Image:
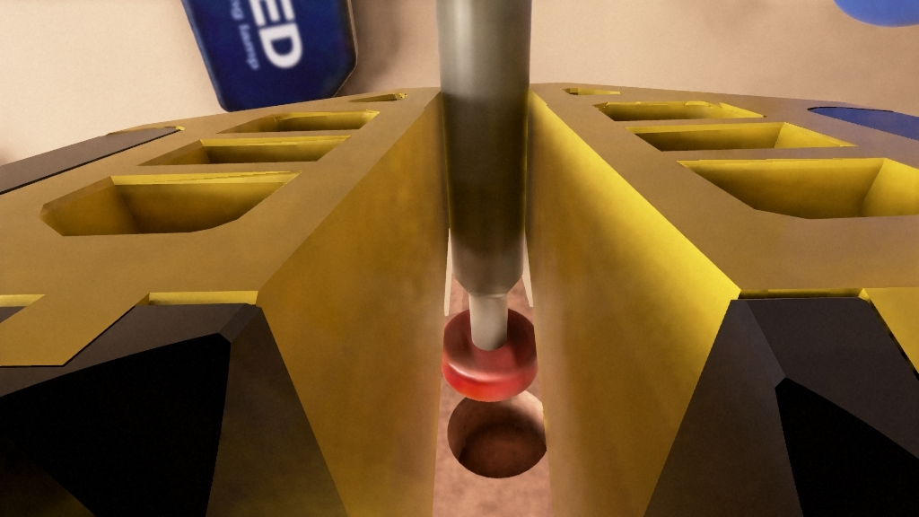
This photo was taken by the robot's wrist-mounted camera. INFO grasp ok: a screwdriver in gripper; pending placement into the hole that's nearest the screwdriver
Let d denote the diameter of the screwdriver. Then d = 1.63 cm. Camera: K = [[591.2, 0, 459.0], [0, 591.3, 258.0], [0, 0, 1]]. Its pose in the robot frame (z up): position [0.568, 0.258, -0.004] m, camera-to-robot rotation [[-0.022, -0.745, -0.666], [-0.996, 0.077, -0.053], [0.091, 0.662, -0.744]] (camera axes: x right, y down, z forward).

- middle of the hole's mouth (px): (498, 428)
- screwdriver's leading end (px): (489, 364)
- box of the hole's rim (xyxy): [447, 385, 551, 478]
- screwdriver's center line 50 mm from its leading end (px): (484, 73)
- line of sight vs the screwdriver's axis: 41°
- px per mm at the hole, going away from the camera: 4.7
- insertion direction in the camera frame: [0.12, 0.73, 0.67]
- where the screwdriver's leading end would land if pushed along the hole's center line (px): (499, 428)
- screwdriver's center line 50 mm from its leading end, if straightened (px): (449, 88)
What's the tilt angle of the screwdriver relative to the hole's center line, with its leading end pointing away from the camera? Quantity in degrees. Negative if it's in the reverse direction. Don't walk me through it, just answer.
-3
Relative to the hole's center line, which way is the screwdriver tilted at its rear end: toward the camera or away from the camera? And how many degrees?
away, 3°
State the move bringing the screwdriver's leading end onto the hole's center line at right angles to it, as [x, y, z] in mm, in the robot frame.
[0.0, 0.0, 0.1]
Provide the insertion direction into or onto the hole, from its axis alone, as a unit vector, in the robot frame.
[-0.99, -0.10, 0.00]
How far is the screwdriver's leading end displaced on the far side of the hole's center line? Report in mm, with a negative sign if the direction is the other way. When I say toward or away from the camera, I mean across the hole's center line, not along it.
0
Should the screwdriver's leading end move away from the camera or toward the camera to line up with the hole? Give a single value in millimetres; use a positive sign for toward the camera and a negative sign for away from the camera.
0
